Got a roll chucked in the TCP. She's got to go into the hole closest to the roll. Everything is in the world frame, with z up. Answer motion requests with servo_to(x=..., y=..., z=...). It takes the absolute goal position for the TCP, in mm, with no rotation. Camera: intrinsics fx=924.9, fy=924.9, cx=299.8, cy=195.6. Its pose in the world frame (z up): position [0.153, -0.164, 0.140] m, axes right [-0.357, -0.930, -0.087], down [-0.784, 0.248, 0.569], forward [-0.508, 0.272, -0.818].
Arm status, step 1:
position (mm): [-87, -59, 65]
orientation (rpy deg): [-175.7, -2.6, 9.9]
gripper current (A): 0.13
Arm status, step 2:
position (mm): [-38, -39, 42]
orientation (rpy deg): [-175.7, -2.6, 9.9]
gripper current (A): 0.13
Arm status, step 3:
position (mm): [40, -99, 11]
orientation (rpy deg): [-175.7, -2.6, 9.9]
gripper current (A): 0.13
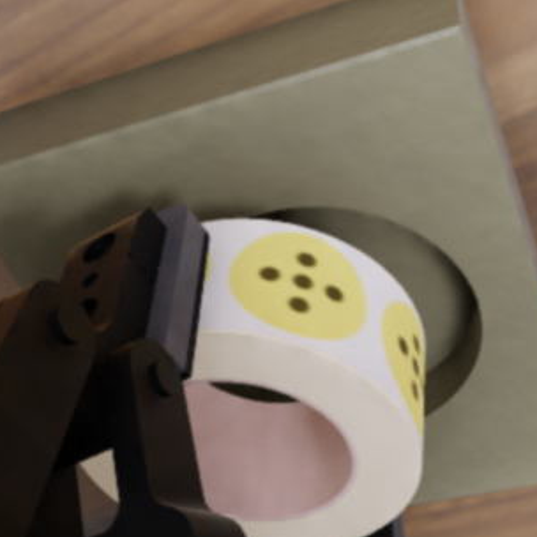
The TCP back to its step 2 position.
servo_to(x=-38, y=-39, z=42)
